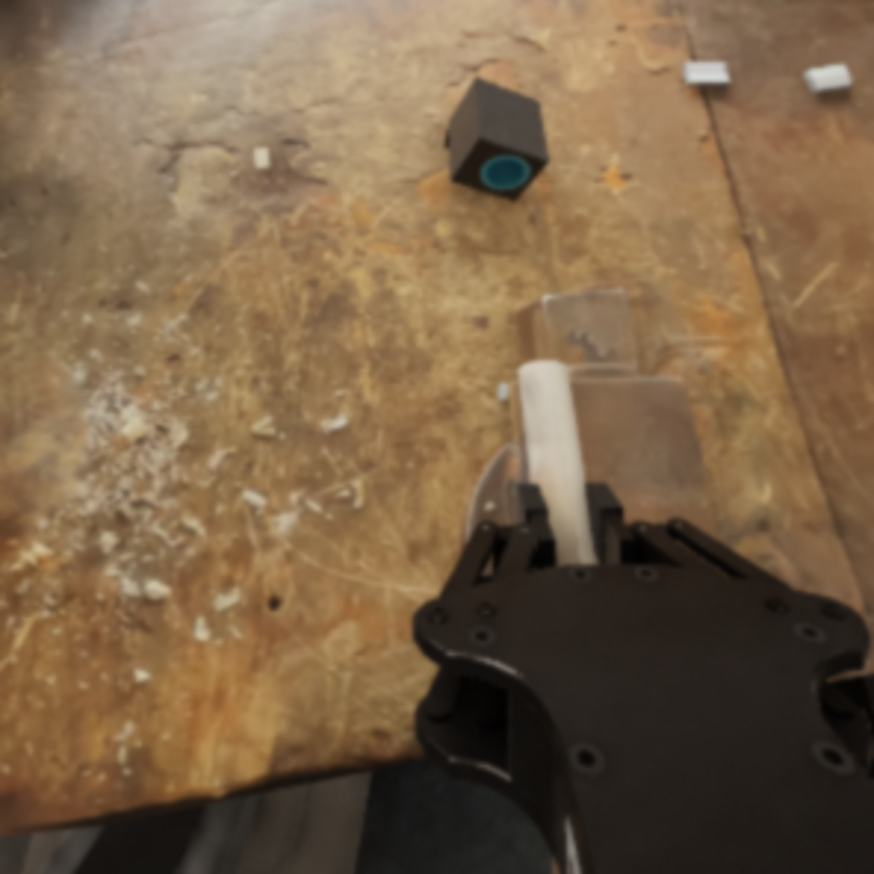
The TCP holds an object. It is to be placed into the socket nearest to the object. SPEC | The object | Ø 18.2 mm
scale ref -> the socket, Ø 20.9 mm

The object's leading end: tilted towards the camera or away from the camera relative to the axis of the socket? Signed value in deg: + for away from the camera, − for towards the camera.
-5
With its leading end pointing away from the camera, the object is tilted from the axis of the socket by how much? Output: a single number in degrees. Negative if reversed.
-5
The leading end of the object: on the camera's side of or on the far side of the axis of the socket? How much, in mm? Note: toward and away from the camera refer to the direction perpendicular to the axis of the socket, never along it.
Unclear from this view: probably between 19.0 mm to the camera's side and 9.0 mm to the camera's side. A closer look or another angle would help.
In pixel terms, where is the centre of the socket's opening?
(505, 173)
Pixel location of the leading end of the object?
(542, 368)
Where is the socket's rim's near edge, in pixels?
(503, 158)
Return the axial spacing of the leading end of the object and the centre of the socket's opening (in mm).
115.8 mm
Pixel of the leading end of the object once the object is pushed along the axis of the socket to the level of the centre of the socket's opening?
(516, 153)
